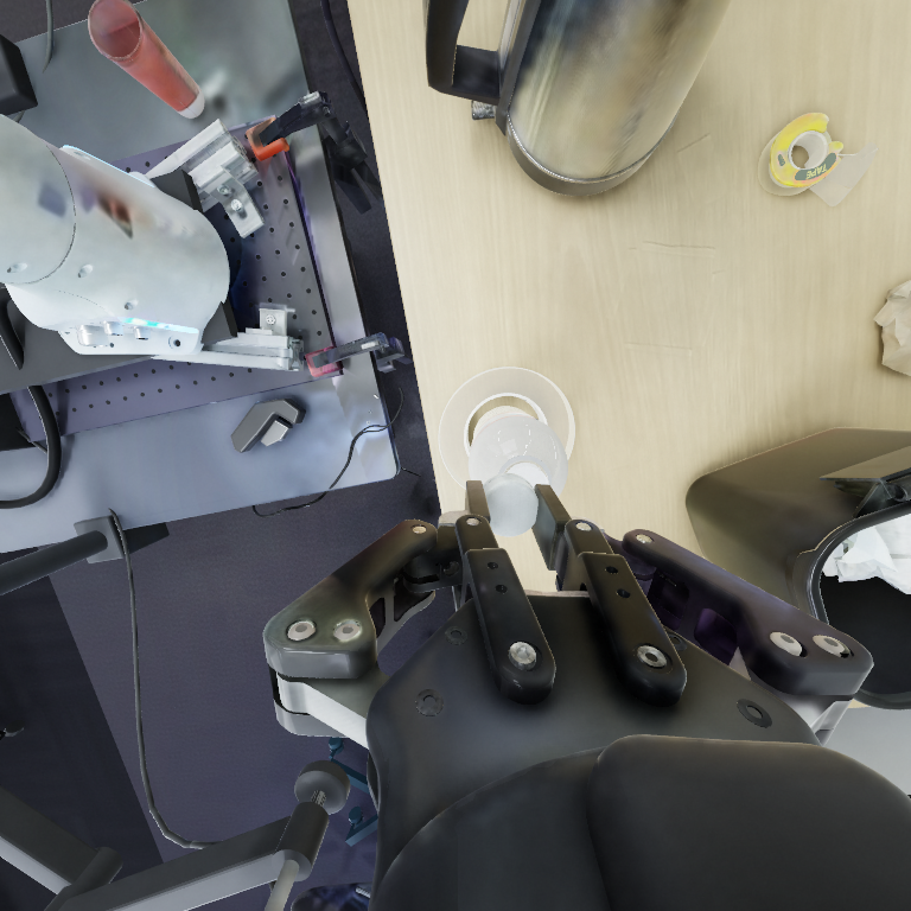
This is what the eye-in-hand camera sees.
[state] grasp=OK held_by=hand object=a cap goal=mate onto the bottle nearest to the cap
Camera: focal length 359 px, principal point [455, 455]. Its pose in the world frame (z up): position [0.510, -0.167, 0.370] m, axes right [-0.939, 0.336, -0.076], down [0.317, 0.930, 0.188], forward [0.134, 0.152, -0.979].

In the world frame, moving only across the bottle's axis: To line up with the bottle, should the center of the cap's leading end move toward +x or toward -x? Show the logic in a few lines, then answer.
Move to the right ≈ 11.4 mm, along [-1.00, 0.02, 0.00]
Move away from the viewer ≈ 0.6 mm, along [0.02, 1.00, 0.00]
x: 11.4 × -1.0 + 0.6 × 0.02 = -11.4 mm
Final answer: -x
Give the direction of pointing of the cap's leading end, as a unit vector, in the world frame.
[0.05, -0.10, -0.99]
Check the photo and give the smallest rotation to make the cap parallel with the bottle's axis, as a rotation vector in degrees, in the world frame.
[6, 3, 0]
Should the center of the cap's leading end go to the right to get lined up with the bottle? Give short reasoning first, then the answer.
Leading end at [506, 500], bottle at [526, 487]
Gap along the axis ≈ 12.9 mm
Pushed straight on, it lands at [504, 492]
Its miss has a component of 22.6 px to the left
Scale that way ≈ 1.98 px/mm
Offset = 22.6 / 1.98 = 11.4 mm
Final answer: yes
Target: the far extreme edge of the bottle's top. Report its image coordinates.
[532, 507]
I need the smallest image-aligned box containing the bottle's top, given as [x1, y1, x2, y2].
[504, 466, 548, 508]
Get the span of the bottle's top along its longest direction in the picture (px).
44 px
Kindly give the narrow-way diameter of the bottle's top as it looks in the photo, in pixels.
42 px
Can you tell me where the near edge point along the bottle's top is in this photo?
[520, 467]
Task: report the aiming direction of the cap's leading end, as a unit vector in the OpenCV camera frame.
[-0.01, -0.27, 0.96]
